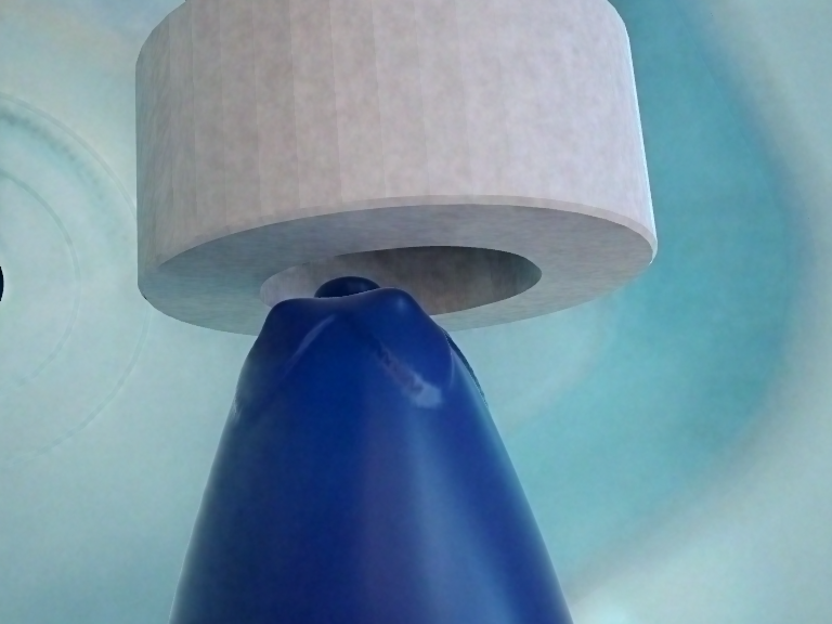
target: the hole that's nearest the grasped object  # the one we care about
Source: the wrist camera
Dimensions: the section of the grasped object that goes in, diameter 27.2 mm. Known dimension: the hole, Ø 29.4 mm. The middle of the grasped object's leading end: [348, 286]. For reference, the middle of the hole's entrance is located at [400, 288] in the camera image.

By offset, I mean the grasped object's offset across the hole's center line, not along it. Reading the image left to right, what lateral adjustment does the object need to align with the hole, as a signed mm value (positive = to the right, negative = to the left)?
+5.3 mm
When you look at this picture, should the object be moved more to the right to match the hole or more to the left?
right
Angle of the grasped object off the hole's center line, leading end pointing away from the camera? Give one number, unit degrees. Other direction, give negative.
14
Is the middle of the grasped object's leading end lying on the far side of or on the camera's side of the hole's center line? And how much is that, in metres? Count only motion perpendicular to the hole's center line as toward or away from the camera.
Camera's side, 0.0039 m
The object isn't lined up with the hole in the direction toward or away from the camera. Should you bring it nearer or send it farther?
Farther
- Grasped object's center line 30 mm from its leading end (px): [367, 593]
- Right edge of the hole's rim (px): [540, 278]
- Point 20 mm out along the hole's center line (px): [415, 482]
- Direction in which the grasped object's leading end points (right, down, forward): [-0.09, -0.89, 0.45]
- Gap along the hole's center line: 0.0004 m
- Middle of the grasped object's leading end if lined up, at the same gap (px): [400, 292]
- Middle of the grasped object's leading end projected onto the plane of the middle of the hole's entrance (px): [347, 282]
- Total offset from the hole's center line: 0.0066 m
